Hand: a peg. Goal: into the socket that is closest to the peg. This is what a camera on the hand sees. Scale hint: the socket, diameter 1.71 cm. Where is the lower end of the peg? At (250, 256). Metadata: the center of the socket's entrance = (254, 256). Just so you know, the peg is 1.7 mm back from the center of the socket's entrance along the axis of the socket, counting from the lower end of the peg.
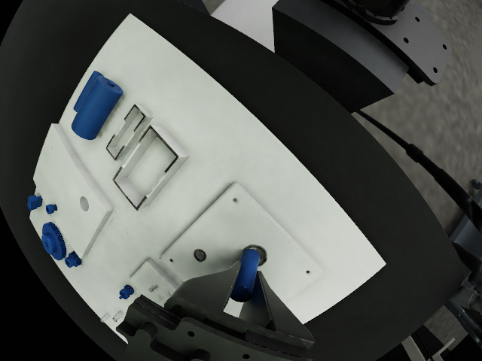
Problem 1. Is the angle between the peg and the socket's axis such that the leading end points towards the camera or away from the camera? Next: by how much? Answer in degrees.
4° towards

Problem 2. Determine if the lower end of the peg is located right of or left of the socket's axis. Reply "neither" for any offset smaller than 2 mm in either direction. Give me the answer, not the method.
Left
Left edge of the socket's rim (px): (244, 254)
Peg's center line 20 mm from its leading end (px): (246, 269)
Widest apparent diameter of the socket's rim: 20 px
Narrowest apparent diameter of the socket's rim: 17 px
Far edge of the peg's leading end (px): (248, 263)
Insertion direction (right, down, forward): [0.17, -0.15, 0.98]
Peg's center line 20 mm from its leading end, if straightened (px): (247, 268)
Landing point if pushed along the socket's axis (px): (250, 255)
